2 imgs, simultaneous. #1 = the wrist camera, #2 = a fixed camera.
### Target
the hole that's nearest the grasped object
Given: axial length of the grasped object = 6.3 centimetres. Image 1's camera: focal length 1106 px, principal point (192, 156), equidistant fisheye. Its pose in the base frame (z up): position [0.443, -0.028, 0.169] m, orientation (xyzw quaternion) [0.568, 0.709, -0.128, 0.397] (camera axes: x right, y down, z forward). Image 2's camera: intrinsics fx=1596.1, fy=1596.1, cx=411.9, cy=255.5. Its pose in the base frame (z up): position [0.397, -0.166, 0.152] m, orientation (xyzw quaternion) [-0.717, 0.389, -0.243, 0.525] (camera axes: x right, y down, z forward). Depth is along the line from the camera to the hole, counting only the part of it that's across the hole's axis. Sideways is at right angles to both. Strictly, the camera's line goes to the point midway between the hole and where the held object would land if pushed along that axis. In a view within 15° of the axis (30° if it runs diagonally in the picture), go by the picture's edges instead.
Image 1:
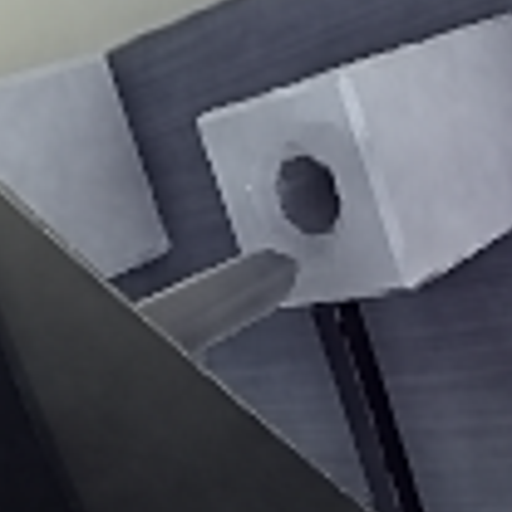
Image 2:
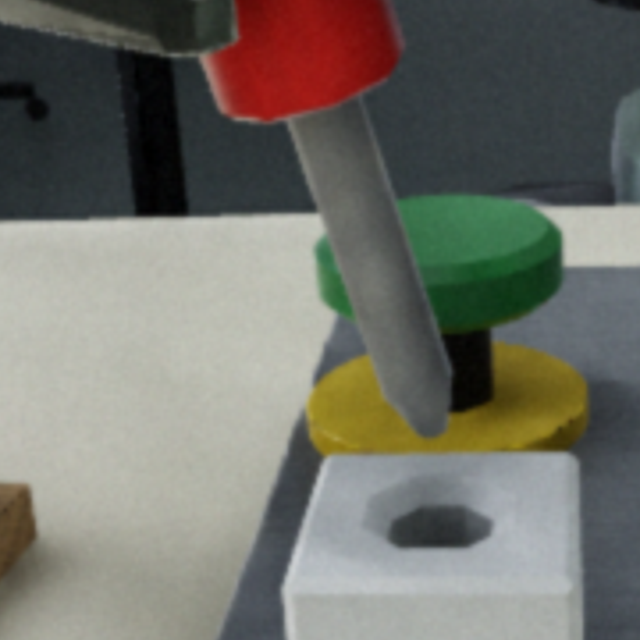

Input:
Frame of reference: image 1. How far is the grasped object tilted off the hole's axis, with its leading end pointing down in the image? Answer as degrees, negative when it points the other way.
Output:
0
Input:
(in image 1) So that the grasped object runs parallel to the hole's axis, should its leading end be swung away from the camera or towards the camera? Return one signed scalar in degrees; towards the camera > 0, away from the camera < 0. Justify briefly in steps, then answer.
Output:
If it were straight, the grasped object would be seen about 47° from end-on
It's seen about 33° from end-on
Its rear end leans 47 - 33 = 14° towards the camera, so its leading end points away from the camera
Answer: 14
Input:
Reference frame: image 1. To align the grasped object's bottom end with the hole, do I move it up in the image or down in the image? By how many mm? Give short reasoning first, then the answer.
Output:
Leading end at (289, 266), hole at (295, 201)
Gap along the axis ≈ 4.6 mm
Pushed straight in, it lands at (316, 252)
Its miss has a component of 55.0 px down in the image
Scale that way ≈ 9.2 px/mm
Offset = 55.0 / 9.2 = 6.0 mm
Answer: Up, 6.0 mm
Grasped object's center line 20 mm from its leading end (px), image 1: (181, 321)
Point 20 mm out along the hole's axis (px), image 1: (160, 262)
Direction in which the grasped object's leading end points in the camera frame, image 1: [0.56, -0.17, 0.81]
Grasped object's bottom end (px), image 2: (434, 432)
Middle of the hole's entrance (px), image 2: (439, 510)
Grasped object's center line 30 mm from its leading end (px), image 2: (329, 123)
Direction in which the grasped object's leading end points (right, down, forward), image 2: [0.30, 0.89, 0.35]
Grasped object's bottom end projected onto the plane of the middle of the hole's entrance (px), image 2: (437, 478)
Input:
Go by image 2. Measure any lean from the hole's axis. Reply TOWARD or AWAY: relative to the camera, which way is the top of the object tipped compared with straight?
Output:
TOWARD
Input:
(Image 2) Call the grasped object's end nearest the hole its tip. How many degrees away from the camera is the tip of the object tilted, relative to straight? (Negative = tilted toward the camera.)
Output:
2°
